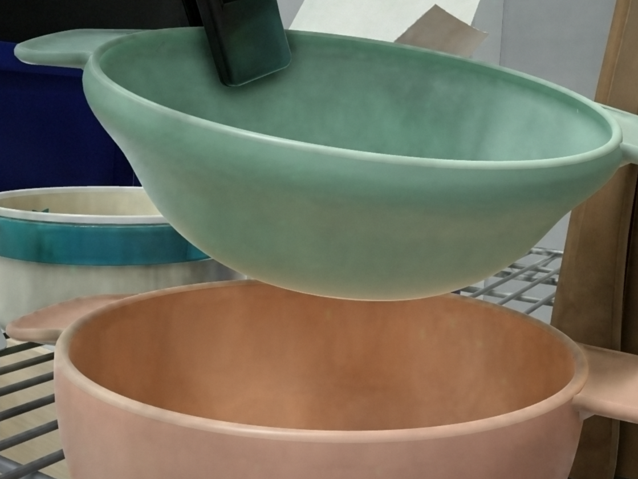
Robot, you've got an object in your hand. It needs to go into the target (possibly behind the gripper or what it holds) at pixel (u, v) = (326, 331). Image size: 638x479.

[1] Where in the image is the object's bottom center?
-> [339, 226]

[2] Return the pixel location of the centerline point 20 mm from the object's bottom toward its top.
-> [350, 151]

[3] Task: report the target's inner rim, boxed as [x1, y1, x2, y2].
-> [69, 279, 575, 430]

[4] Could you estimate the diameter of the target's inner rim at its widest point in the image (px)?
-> 507 px

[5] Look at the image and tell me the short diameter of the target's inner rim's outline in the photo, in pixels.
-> 150 px

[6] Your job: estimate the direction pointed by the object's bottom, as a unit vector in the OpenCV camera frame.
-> [-0.14, 0.92, 0.38]

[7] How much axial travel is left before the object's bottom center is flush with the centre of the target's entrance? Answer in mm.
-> 23.3 mm

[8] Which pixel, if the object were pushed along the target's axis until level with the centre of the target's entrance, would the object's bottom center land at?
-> [335, 316]

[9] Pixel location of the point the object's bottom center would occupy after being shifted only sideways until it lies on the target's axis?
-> [330, 234]

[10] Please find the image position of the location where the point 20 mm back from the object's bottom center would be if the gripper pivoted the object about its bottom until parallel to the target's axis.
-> [343, 147]

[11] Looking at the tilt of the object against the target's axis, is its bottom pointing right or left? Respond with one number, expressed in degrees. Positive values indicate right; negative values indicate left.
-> -5

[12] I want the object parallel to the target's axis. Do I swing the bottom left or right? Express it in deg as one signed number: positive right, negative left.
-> 5

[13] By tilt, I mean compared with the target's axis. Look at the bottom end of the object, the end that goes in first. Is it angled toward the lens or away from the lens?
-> away

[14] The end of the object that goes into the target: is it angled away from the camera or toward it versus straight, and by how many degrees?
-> Away from the camera, 15°

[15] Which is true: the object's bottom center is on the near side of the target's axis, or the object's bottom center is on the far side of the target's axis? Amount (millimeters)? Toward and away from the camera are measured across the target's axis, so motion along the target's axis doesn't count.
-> Far side, 13.4 mm

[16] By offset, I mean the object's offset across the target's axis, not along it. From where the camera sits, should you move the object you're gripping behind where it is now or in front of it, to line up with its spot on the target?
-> In front
